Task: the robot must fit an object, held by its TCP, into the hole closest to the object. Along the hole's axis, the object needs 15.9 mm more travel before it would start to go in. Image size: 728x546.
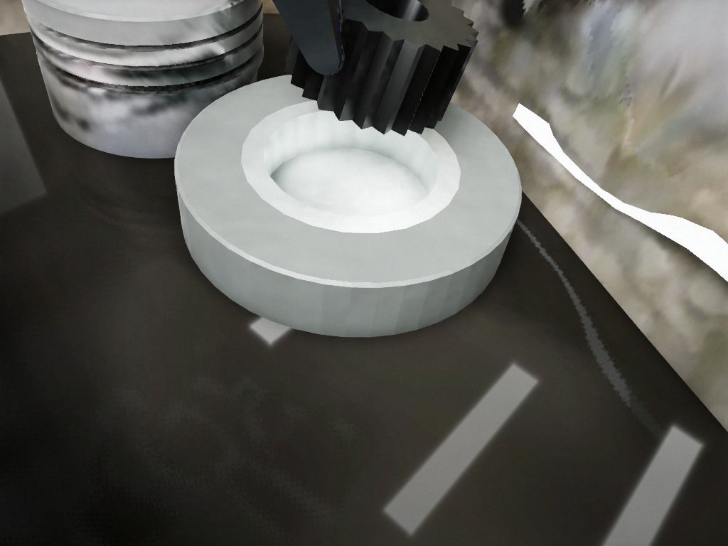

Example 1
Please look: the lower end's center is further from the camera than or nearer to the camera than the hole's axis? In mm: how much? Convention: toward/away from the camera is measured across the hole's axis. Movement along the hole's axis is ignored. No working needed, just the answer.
Further, 7.2 mm

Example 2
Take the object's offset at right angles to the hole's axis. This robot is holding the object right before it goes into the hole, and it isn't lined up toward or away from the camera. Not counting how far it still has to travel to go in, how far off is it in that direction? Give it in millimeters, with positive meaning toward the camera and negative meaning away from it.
-7.2 mm

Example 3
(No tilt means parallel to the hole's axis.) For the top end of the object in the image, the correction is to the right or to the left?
left

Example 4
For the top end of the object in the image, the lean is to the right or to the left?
right

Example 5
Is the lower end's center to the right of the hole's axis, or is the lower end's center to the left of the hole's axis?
Right

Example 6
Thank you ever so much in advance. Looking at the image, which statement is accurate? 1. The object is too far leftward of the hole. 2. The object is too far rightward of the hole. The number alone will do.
2

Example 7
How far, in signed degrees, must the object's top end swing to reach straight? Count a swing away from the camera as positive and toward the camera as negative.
-2.9°

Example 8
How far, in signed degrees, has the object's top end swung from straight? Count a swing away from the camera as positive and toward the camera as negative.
+2.9°
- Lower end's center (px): (365, 86)
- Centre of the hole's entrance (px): (352, 158)
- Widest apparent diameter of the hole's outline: 176 px
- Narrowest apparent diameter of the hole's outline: 106 px
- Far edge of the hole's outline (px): (358, 110)
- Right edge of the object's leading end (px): (442, 111)
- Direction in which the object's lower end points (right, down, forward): [-0.31, 0.68, 0.66]
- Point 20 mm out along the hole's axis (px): (360, 85)
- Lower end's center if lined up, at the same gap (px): (358, 101)
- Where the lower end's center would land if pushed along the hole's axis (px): (358, 142)
